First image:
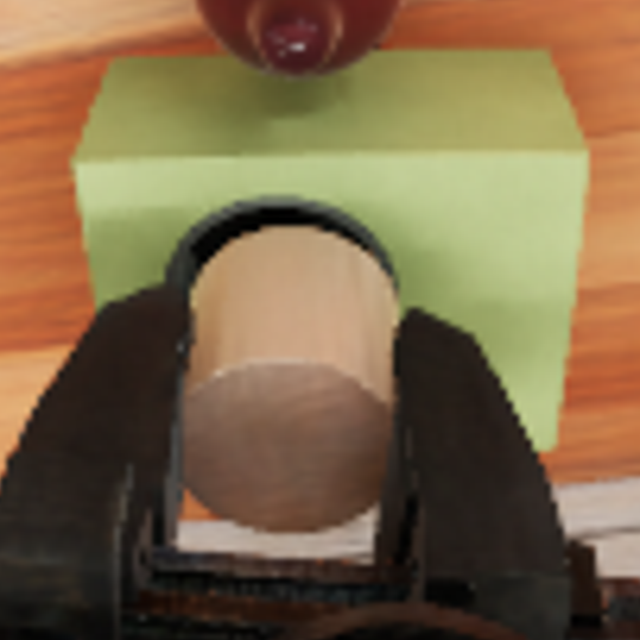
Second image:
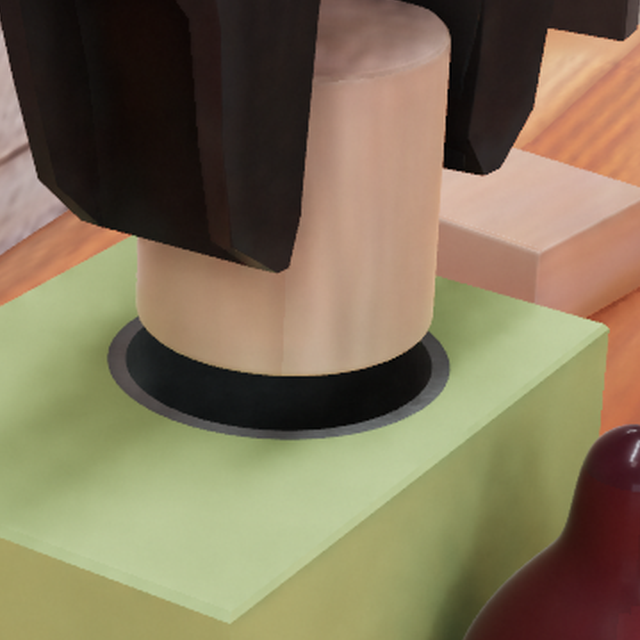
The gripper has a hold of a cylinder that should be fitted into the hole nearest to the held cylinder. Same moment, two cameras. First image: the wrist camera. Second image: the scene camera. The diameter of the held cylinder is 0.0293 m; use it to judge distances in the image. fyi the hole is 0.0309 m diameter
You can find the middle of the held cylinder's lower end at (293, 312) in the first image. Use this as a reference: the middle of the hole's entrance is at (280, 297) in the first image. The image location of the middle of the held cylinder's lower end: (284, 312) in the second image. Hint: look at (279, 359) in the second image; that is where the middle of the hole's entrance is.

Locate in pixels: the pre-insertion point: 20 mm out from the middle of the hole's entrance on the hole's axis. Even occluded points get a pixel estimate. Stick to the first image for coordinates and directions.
(274, 381)

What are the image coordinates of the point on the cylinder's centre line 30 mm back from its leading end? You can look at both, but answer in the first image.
(284, 453)

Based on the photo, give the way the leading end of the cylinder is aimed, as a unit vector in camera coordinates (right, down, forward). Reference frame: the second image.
[-0.05, 0.92, 0.40]

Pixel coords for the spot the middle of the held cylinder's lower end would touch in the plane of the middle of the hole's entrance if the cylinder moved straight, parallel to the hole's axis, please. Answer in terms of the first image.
(295, 287)

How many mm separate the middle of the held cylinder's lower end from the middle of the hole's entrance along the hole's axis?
6.5 mm

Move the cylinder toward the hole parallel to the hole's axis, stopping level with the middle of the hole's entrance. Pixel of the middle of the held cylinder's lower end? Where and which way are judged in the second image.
(282, 371)

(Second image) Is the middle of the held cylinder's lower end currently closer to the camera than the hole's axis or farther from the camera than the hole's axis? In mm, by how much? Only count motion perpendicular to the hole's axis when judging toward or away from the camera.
Closer, 2.8 mm

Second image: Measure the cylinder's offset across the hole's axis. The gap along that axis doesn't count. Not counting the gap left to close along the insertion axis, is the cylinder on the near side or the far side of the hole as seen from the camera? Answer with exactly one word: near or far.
near

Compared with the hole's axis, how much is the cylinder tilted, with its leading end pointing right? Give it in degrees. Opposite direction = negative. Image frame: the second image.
-0.1

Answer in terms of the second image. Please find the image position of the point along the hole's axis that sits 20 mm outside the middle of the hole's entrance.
(286, 175)
